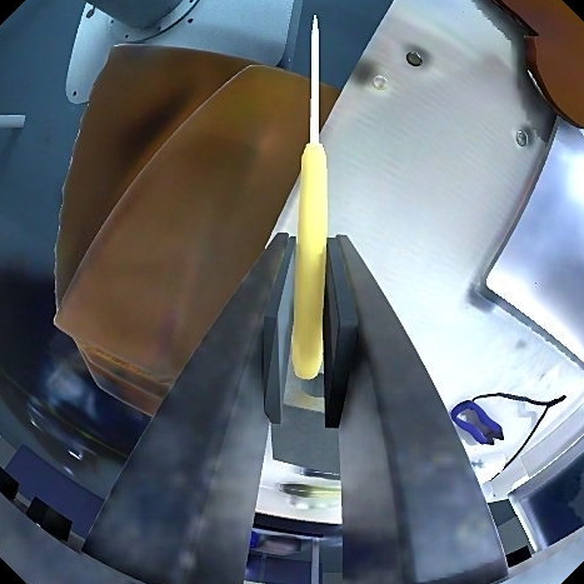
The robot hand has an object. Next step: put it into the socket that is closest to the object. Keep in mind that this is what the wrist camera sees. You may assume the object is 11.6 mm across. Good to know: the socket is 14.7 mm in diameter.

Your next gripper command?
Shift the object 5.1 mm right and 1.3 mm to the near side. Then push it straight in.
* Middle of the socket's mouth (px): (318, 384)
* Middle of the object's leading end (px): (306, 375)
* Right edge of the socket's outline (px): (336, 385)
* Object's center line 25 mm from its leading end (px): (308, 322)
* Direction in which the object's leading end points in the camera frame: [-0.01, 0.92, 0.40]
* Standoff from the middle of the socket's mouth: 3.2 mm
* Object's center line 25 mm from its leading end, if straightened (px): (309, 323)
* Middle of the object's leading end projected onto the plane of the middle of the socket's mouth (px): (305, 381)
